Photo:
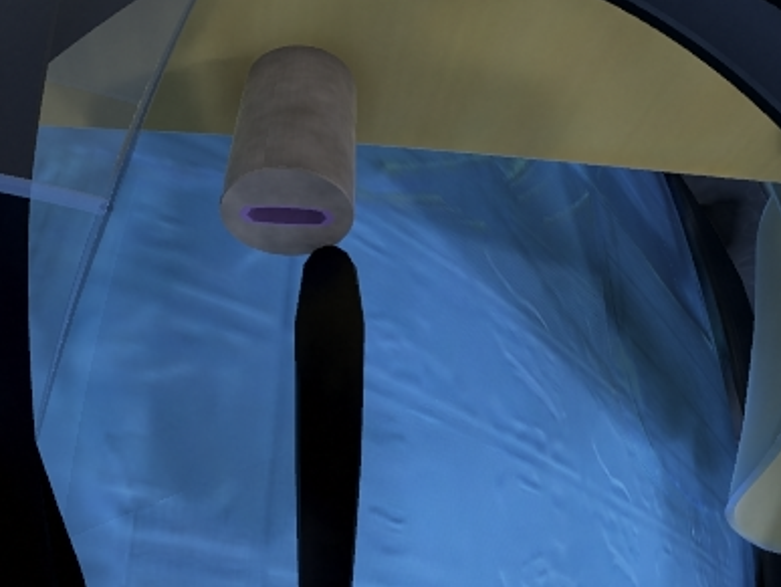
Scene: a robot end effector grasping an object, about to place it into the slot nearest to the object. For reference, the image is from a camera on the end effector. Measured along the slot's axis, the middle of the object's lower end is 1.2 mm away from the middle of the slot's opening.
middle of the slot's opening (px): (286, 215)
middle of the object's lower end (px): (330, 248)
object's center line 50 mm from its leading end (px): (321, 460)
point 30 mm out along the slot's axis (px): (274, 334)
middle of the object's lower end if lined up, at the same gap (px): (286, 219)
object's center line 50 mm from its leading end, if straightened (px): (319, 462)
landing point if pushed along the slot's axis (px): (331, 244)
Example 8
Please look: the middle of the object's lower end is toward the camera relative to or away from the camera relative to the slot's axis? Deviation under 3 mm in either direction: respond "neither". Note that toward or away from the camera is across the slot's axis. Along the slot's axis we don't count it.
away
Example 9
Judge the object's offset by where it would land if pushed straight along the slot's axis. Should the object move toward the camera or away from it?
toward
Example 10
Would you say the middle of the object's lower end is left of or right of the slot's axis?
right
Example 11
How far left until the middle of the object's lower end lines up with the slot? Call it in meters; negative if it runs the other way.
+0.0098
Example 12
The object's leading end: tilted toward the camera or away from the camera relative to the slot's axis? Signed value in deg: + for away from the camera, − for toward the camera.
+1
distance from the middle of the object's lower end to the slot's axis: 0.0130 m
